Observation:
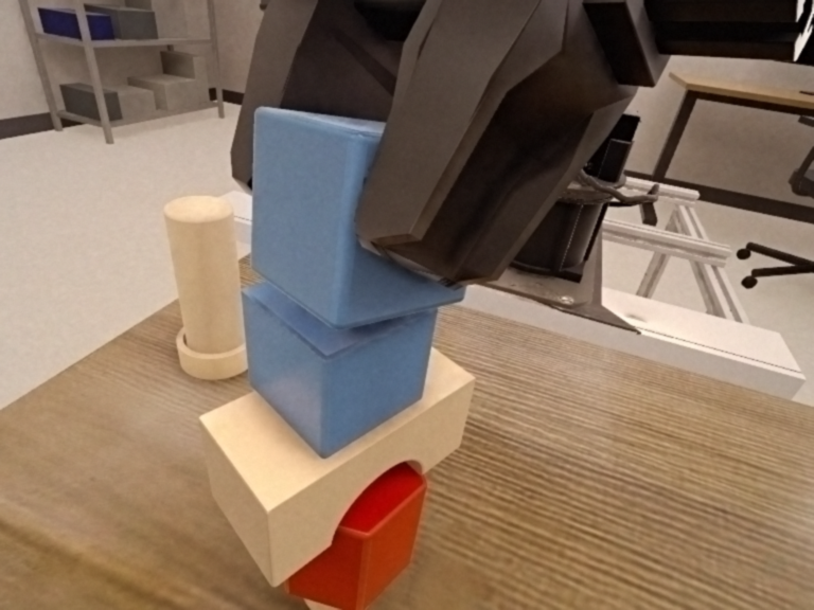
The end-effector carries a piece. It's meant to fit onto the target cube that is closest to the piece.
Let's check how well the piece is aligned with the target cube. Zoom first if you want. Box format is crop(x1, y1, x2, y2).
crop(240, 90, 650, 500)
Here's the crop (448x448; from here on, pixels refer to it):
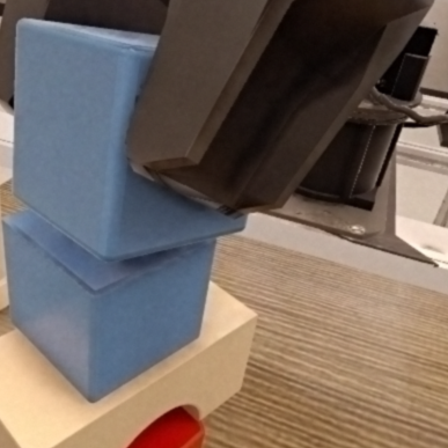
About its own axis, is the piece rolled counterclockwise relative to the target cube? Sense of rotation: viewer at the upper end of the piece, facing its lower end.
No
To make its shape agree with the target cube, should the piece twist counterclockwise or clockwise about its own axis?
Counterclockwise
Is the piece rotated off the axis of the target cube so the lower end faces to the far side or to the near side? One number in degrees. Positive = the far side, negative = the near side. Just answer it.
-9
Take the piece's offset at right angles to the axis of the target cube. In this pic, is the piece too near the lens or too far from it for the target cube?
Too near
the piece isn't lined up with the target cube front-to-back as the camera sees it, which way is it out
forward, toward the camera
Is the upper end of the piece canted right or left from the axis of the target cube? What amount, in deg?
3 degrees right
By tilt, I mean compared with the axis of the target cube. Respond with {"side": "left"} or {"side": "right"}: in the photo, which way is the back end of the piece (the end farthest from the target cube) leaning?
{"side": "right"}
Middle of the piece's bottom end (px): x=129, y=215
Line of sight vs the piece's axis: 68 degrees
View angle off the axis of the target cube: 58 degrees
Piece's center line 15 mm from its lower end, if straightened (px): x=135, y=134
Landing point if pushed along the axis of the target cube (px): x=127, y=245
